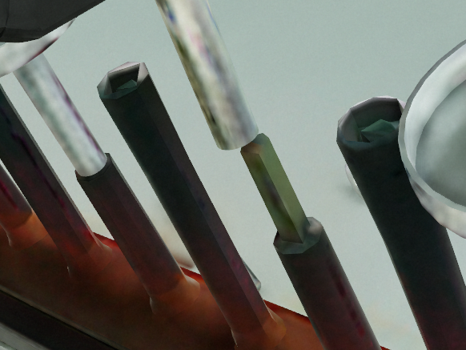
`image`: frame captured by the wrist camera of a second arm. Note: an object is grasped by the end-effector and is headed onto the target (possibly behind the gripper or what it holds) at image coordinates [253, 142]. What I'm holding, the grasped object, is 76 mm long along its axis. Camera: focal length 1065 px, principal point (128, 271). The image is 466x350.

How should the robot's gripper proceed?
Tilt the object's top 4 degrees to the left and 7 degrees toward the viewer, pivoting on its lower end. Move the object 3.2 mm to the right and 2.0 mm away from the viewer. Then push it straight on.
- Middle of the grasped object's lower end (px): (237, 136)
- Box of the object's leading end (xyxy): [216, 123, 258, 150]
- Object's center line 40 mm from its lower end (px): (185, 10)
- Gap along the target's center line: 5.7 mm
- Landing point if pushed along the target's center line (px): (244, 151)
